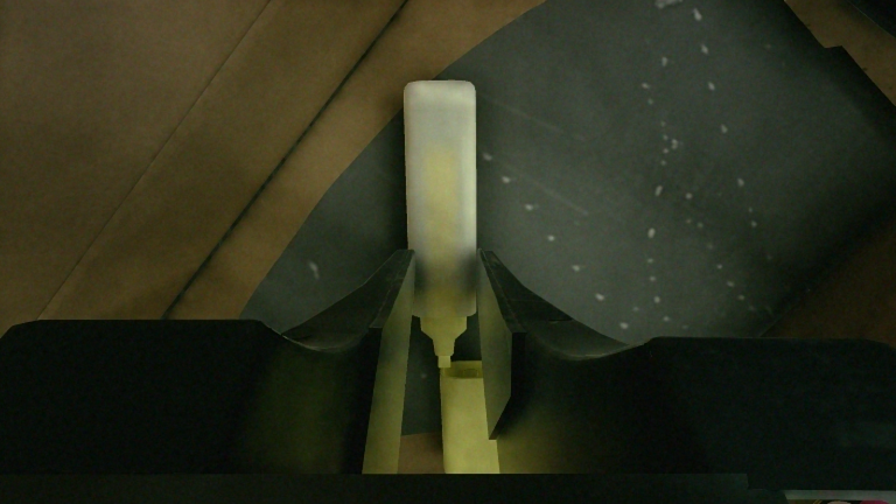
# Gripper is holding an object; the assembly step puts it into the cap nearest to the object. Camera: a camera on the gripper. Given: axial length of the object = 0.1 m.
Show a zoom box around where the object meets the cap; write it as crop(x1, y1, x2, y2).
crop(320, 250, 520, 450)
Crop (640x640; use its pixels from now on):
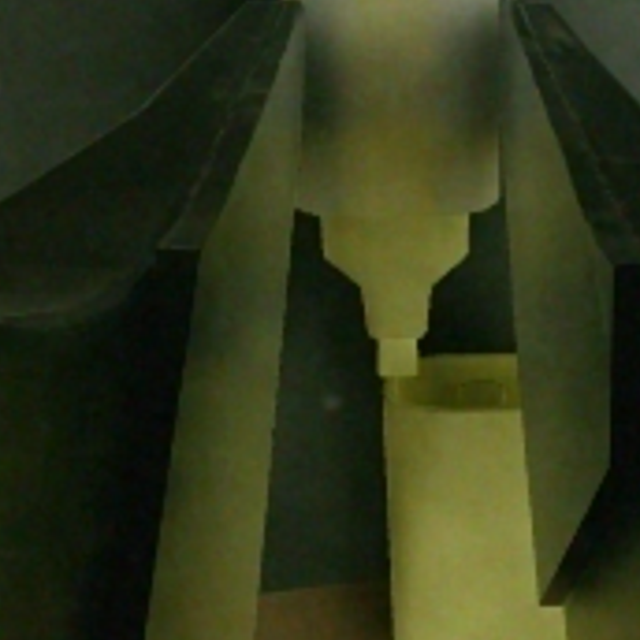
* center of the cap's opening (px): (482, 381)
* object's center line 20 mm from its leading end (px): (395, 215)
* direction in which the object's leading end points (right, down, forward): [0.01, 0.97, 0.25]
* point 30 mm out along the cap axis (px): (476, 136)
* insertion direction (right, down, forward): [0.03, 0.98, 0.18]
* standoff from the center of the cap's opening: 2.2 mm
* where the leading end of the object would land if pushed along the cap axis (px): (398, 391)
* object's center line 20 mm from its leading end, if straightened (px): (392, 210)

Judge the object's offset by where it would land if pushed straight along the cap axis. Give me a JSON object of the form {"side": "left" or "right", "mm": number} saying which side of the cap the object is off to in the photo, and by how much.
{"side": "left", "mm": 10.0}

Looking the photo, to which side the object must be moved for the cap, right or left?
Right

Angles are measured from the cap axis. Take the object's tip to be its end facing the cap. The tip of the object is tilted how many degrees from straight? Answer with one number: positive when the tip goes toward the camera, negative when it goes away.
-4.2°

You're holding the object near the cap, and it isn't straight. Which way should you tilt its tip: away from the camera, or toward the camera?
toward

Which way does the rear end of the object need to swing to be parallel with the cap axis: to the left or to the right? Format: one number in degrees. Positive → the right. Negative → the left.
-1.1

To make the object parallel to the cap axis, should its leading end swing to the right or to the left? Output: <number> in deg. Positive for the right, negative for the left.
1.1

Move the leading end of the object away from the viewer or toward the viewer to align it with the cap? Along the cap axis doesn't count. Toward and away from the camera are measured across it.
away
